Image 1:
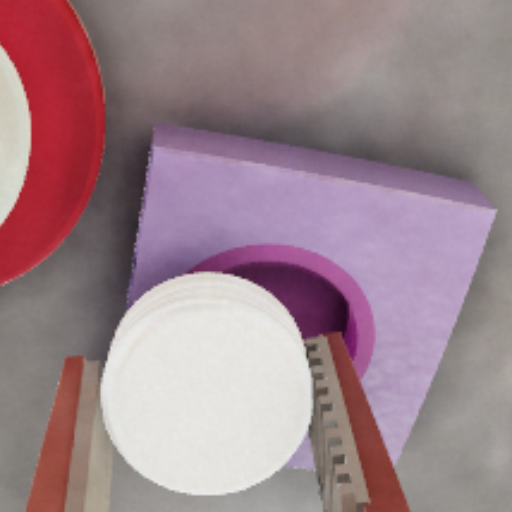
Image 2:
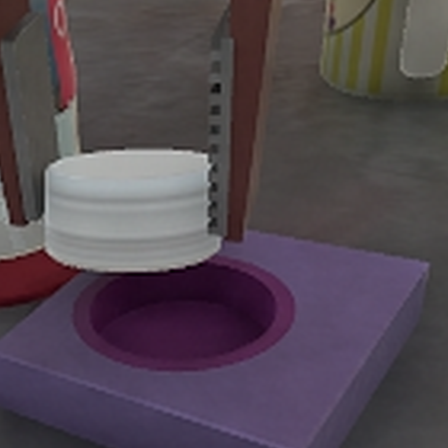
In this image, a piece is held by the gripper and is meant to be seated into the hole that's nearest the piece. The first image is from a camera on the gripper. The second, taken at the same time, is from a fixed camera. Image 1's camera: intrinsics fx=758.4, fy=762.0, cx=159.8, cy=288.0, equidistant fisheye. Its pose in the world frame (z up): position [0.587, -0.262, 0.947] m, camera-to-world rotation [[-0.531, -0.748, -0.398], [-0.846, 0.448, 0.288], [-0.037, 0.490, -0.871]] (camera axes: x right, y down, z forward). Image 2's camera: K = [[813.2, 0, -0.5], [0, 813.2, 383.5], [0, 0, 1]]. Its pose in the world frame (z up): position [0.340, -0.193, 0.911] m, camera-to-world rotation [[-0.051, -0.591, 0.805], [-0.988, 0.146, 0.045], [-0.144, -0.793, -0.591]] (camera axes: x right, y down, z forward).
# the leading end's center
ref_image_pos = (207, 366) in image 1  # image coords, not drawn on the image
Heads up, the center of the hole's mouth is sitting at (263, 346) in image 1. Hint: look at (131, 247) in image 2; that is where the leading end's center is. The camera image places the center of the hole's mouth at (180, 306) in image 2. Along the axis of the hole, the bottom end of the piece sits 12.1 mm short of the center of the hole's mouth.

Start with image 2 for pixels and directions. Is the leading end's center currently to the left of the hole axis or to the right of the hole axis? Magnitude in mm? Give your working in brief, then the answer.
Leading end at (131, 247), hole at (180, 306)
Gap along the axis ≈ 12.1 mm
Pushed straight in, it lands at (134, 292)
Its miss has a component of 45.7 px to the left
Scale that way ≈ 4.33 px/mm
Offset = 45.7 / 4.33 = 10.6 mm
So: 10.6 mm left

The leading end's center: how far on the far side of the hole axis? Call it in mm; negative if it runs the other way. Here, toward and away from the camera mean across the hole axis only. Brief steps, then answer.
Image 2: leading end at (131, 247), hole at (180, 306)
Image 1: leading end at (207, 366), hole at (263, 346)
Let g be the gap along the axis, d the offset away from image 2's camera, and s the offset to the right in image 2
s ≈ -10.6 mm
In image 2 it looks 14.1 mm out along the axis: 0.85 g + 0.53 d + 0.02 s = 14.1
In image 1 it looks 2.3 mm out along the axis: 0.56 g - 0.81 d - 0.15 s = 2.3
Solving: g = 12.1 mm, d = 7.5 mm
So: +7.5

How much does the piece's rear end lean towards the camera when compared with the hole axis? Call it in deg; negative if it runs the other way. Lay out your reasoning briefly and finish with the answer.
Leading end at (131, 247)
10 mm back along its center line: (132, 204)
If it were straight, that would be at (129, 207)
The difference has a component of 4.2 px further from the camera
At about 1.94 px/mm, that's 4.2 / 1.94 = 2.2 mm
Its rear end leans asin(2.2 / 10) = 13° that way, so its leading end points nearer to the camera
So: -13

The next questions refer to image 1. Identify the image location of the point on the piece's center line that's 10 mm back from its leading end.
(207, 386)

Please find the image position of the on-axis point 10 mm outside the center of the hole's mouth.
(267, 373)

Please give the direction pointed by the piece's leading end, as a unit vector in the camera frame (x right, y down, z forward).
[0.07, -0.29, 0.96]

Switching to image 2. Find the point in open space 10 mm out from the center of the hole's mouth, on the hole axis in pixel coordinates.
(180, 268)

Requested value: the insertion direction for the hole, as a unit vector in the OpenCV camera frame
[0.14, 0.79, 0.59]

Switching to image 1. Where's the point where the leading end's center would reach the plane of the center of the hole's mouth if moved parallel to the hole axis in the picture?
(206, 334)
